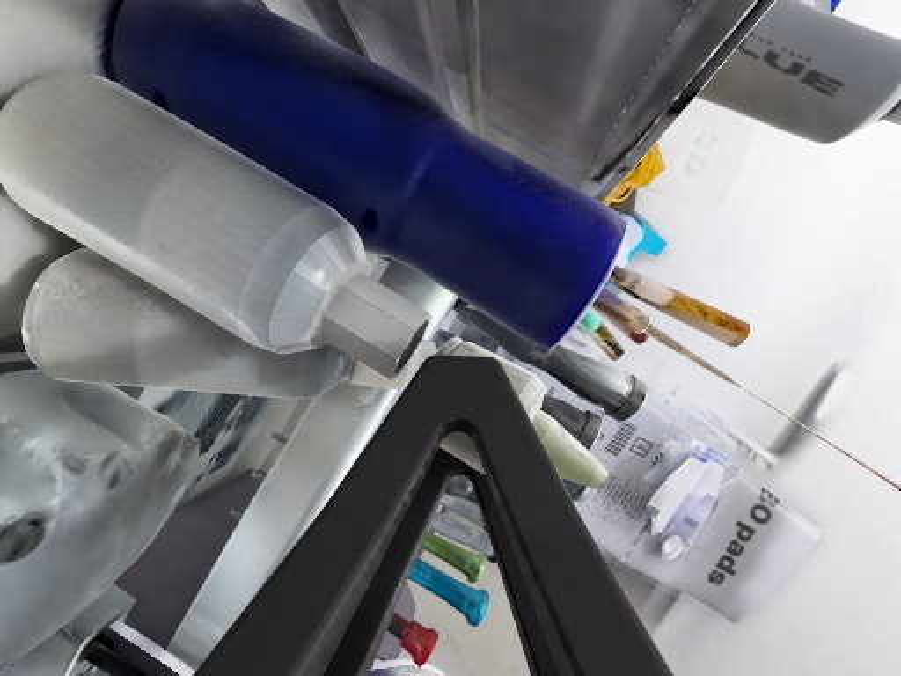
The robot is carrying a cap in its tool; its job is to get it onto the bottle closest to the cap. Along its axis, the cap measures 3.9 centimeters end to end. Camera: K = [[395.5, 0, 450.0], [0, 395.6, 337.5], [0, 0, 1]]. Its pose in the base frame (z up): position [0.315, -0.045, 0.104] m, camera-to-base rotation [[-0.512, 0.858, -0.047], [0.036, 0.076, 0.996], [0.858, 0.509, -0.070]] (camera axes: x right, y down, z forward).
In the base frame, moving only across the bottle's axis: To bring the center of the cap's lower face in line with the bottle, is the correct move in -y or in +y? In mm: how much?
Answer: Can't tell exactly from this view: probably between 9.0 mm -y and 3.0 mm +y. I'd look again from closer, or from another side.
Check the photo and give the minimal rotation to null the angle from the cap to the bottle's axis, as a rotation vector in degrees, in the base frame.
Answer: [-14, 3, 0]
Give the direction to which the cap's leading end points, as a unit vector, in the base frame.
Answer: [0.05, 0.25, -0.97]
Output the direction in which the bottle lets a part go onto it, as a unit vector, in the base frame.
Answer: [0.00, 0.00, -1.00]
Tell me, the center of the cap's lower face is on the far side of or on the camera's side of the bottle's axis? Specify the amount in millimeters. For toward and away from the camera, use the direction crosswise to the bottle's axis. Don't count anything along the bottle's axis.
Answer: Unclear from this view: somewhere between 8.0 mm to the camera's side and 4.0 mm to the far side. I'd look again from closer, or from another side.
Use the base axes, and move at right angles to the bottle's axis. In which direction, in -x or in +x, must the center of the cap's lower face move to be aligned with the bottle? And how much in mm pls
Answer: -x, 4.0 mm
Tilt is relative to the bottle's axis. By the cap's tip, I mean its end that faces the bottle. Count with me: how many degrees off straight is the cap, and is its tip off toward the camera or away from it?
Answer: 15 degrees, away from the camera.
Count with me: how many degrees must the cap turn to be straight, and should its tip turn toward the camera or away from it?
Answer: 15 degrees, toward the camera.
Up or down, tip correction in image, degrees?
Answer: Up 2°
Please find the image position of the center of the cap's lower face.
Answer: (436, 382)
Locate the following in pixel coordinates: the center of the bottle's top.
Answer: (411, 347)
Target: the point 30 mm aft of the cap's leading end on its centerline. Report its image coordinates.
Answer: (561, 452)
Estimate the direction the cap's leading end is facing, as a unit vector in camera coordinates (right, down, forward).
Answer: [-0.85, -0.43, 0.31]
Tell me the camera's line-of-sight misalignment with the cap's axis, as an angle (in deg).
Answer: 73 deg
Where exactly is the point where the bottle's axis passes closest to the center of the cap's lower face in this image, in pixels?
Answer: (445, 367)
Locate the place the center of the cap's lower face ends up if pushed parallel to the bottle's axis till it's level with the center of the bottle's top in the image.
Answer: (402, 362)
